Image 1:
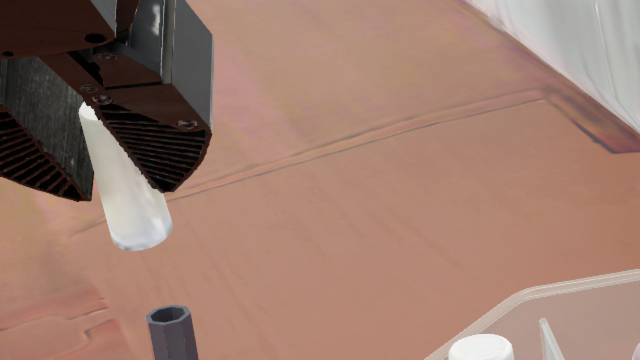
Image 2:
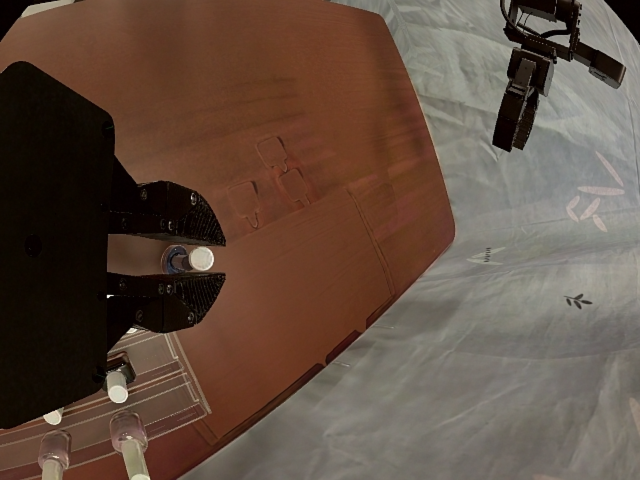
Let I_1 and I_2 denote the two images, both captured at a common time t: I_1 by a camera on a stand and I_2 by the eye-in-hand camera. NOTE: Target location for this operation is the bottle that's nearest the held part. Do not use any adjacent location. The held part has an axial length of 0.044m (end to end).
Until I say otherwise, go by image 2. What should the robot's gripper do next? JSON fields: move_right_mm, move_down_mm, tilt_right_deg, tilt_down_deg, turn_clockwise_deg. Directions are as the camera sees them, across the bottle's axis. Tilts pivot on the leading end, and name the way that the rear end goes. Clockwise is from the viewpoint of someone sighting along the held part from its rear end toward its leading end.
{"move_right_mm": -2.5, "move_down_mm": 3.9, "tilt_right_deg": 15, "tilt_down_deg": 1, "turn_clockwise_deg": 0}
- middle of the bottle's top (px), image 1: (167, 314)
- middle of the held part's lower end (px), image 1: (142, 230)
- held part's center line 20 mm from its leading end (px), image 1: (125, 174)
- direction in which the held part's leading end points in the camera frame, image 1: [0.19, 0.79, 0.58]
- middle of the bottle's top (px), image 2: (188, 263)
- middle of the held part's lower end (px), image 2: (200, 259)
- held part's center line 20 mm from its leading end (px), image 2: (200, 259)
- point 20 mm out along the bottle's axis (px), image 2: (195, 264)
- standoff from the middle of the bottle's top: 25 mm
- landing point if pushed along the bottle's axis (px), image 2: (191, 258)
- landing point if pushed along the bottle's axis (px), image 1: (156, 311)
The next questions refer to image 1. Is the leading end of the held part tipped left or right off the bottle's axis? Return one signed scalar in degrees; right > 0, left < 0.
5
